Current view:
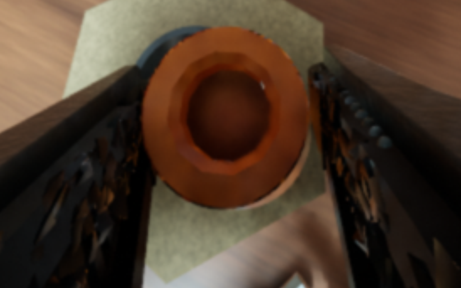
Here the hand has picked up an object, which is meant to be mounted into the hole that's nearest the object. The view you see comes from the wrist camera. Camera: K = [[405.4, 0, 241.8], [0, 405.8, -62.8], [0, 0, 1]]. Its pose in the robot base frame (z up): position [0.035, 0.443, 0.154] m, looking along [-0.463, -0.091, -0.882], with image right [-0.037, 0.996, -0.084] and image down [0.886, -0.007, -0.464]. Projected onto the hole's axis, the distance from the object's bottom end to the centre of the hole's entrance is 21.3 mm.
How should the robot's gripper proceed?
Shift the object 15.0 mm to the left and 9.3 mm toward the top of the picture. Then push it straight in.

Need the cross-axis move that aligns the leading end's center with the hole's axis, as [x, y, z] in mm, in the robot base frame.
[-8.8, -15.4, 0.0]

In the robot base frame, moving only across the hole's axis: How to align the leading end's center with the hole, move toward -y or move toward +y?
-y

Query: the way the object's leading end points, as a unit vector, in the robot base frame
[0.02, -0.01, -1.00]

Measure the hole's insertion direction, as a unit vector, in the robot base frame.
[0.00, 0.00, -1.00]

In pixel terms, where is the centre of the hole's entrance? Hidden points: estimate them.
[190, 90]

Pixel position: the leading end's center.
[238, 123]

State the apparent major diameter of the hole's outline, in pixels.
124 px

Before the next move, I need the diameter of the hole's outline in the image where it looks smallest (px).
112 px

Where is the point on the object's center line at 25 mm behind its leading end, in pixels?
[226, 110]

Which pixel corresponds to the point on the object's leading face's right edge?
[311, 123]

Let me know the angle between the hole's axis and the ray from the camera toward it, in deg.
13.6°

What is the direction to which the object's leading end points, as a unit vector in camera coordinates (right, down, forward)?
[0.07, 0.48, 0.88]

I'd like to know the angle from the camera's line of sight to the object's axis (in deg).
6.1°

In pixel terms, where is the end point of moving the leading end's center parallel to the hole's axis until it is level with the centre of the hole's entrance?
[246, 128]

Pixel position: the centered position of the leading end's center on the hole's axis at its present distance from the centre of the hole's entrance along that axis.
[171, 77]

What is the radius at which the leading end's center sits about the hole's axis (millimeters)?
17.7 mm
